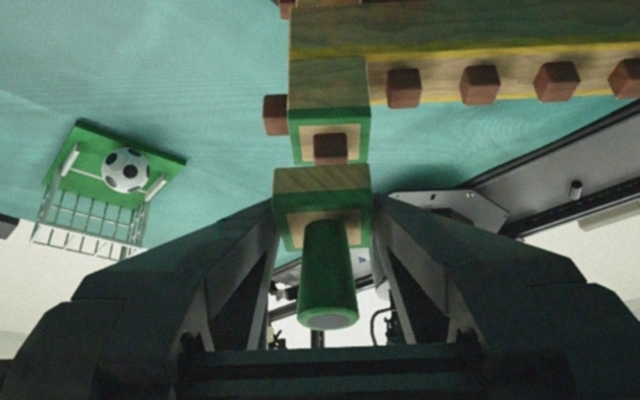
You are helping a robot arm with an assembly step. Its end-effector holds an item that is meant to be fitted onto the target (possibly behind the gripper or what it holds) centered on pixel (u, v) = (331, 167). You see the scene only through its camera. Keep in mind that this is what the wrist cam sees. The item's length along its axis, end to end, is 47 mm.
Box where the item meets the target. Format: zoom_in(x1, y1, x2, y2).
zoom_in(180, 70, 480, 370)
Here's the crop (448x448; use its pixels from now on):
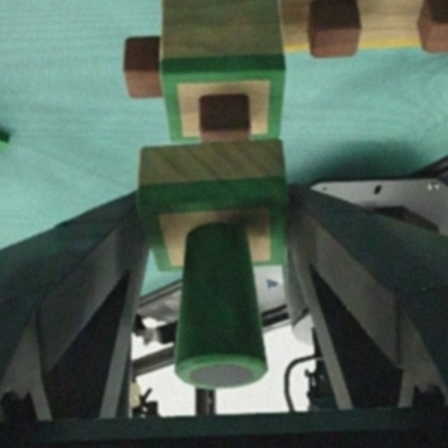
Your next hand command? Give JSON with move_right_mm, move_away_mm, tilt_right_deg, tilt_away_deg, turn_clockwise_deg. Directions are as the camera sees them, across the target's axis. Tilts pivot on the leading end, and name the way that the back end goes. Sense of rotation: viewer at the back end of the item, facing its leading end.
{"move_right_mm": 2.8, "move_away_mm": 9.3, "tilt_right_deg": 0, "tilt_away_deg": 3, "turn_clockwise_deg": 2}
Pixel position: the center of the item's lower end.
(215, 180)
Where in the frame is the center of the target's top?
(225, 144)
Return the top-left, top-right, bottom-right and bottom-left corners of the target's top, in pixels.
(199, 131), (250, 129), (249, 157), (202, 159)
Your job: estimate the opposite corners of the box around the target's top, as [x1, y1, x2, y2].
[199, 129, 250, 159]
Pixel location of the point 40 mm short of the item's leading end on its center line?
(220, 342)
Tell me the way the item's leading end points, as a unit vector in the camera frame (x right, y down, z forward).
[-0.02, -0.84, 0.55]
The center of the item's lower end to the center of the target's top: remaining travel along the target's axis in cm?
1.61 cm
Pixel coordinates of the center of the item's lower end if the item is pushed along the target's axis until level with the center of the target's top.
(213, 124)
